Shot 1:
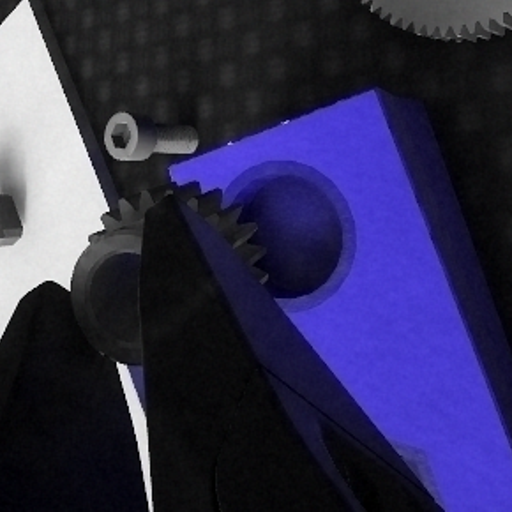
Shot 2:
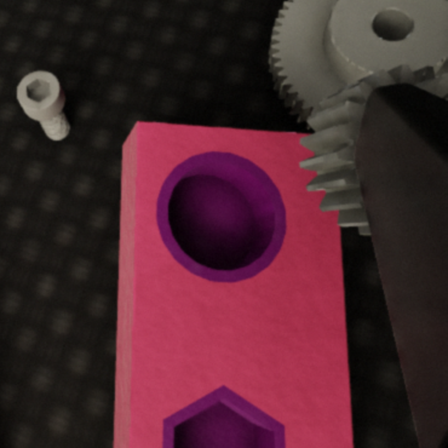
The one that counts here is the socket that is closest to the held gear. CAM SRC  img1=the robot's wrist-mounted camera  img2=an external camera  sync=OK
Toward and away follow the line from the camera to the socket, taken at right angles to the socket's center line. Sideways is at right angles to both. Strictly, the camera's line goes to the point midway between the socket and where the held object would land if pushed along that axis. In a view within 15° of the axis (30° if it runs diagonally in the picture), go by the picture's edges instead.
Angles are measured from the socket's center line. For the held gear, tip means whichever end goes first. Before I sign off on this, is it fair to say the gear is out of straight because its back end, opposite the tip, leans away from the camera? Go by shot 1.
No

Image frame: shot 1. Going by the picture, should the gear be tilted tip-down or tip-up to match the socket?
tip-down

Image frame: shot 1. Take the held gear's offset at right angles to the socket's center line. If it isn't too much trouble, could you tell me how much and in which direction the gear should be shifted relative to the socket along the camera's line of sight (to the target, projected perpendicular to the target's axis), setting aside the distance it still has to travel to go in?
4.3 mm away from the camera

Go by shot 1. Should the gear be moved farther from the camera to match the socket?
Yes
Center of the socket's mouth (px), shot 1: x=281, y=235
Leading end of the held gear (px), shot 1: x=189, y=261
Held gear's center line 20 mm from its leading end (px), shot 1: x=130, y=297
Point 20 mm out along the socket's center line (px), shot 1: x=248, y=242
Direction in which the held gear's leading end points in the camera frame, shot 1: [0.34, 0.03, 0.94]
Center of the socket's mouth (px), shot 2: x=221, y=215
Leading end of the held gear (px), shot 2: x=373, y=158
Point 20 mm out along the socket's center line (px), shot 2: x=252, y=198
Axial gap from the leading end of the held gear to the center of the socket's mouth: 57.1 mm
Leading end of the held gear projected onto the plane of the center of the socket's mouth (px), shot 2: x=239, y=221
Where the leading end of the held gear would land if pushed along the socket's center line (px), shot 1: x=302, y=234

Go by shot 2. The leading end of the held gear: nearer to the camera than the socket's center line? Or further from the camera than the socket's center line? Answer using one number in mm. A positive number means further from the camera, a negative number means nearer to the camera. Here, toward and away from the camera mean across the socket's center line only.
3.1
